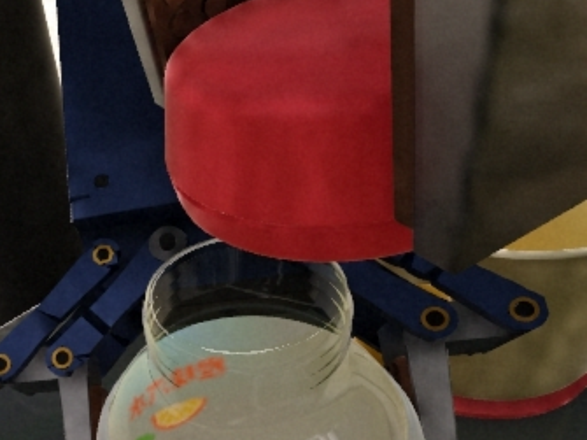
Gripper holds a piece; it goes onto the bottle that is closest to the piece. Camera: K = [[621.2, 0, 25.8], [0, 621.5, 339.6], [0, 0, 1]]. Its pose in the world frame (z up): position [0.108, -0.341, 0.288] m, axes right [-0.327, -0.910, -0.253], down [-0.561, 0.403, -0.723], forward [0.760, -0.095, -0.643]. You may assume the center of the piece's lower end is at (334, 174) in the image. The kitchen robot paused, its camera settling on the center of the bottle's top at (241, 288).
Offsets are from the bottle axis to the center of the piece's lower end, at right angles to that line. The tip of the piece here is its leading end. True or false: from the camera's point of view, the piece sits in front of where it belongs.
True
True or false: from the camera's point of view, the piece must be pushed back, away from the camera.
True
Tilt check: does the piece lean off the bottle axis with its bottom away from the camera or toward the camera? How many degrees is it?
away, 1°
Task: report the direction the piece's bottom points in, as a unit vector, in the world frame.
[0.00, -0.03, -1.00]
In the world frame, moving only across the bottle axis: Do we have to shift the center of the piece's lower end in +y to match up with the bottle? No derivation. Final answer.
yes
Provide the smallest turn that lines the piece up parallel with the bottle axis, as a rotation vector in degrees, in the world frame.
[2, 0, 0]
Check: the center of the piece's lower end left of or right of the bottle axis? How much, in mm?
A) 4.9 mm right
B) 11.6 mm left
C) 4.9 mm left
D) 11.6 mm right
D
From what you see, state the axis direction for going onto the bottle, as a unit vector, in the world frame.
[0.00, 0.00, -1.00]
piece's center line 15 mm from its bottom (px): (339, 52)
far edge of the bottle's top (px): (245, 233)
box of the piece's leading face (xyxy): [180, 103, 522, 269]
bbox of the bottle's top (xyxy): [145, 233, 347, 355]
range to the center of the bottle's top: 10.3 cm
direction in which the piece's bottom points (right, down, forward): [0.28, 0.71, 0.64]
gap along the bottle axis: 20.5 mm
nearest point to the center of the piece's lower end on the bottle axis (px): (236, 170)
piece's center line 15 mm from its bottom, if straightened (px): (343, 51)
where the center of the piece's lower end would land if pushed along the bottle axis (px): (324, 301)
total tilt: 2°
